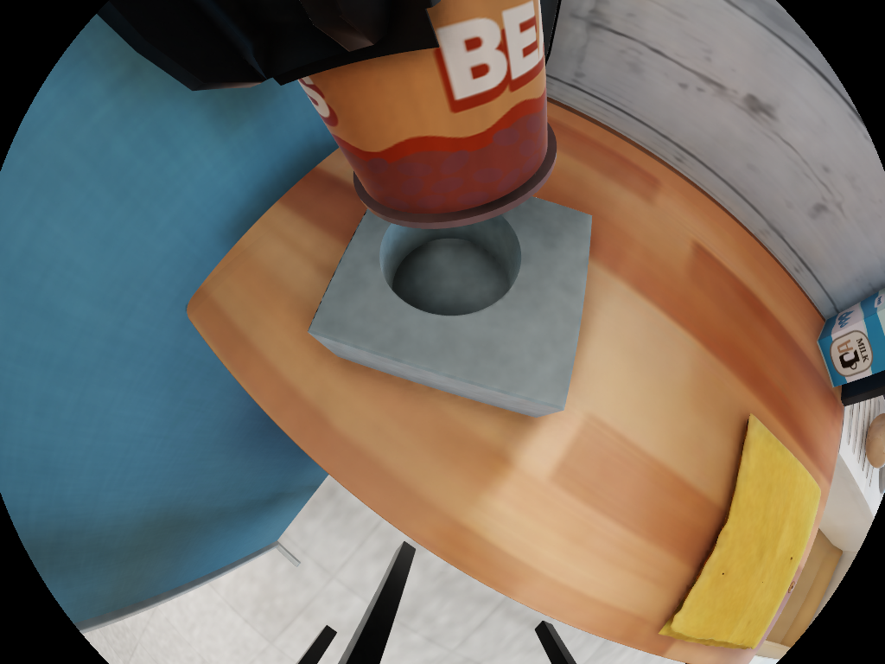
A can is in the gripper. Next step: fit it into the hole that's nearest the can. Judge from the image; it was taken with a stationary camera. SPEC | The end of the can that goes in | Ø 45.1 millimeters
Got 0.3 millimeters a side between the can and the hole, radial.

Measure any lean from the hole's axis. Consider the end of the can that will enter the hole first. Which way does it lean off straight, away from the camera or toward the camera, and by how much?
Toward the camera, 1.6°
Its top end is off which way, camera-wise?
Away from the camera.
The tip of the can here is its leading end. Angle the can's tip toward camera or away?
away
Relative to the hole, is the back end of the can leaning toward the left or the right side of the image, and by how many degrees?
Toward the left side, 12.3 degrees
